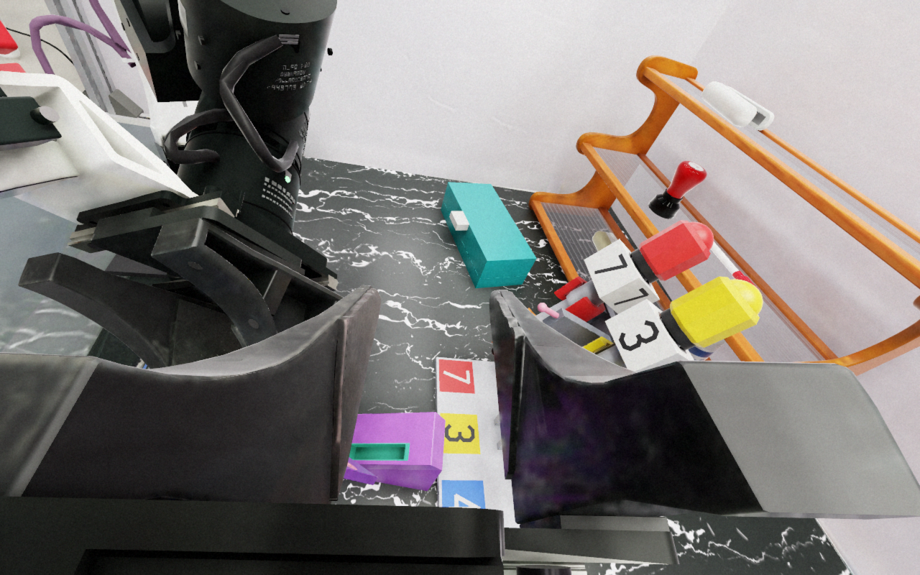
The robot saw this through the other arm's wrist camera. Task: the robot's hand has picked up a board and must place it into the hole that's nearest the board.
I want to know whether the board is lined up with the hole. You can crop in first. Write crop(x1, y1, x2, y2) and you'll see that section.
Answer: crop(290, 400, 410, 520)
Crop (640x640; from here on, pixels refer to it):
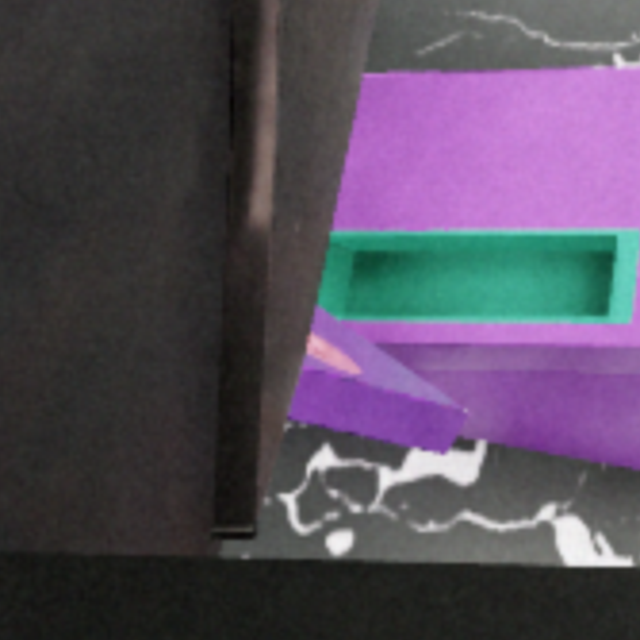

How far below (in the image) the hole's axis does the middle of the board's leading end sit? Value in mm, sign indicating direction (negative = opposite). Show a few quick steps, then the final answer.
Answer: Leading end at (333, 345), hole at (457, 275)
Gap along the axis ≈ 35.0 mm
Pushed straight in, it lands at (444, 379)
Its miss has a component of 102.6 px toward the bottom of the picture
Scale that way ≈ 7.17 px/mm
Offset = 102.6 / 7.17 = 14.3 mm
=> 14.3

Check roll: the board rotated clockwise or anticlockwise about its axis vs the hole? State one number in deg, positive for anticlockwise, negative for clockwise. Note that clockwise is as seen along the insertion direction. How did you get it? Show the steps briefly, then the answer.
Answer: Across its leading end, its midline runs from (321, 366) to (346, 324)
Matched to the hole, that would run from (329, 369) to (338, 322)
So it's rolled about 27° clockwise
=> -27

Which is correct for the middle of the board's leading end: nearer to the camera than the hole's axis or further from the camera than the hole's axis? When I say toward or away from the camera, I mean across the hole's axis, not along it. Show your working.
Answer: Leading end at (333, 345), hole at (457, 275)
Gap along the axis ≈ 35.0 mm
Pushed straight in, it lands at (444, 379)
Its miss has a component of 25.2 px nearer to the camera
Scale that way ≈ 5.57 px/mm
Offset = 25.2 / 5.57 = 4.5 mm
=> nearer

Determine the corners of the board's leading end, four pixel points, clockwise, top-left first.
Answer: (230, 243), (470, 412), (446, 456), (206, 283)

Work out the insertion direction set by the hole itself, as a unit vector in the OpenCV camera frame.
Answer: [0.26, 0.54, 0.80]

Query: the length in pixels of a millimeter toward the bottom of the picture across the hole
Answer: 7.0

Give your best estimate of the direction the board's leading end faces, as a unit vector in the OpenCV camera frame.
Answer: [0.26, 0.54, 0.80]

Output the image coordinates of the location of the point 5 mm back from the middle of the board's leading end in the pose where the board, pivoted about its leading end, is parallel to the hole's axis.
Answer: (316, 340)

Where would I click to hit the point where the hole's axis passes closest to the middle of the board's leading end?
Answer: (351, 232)
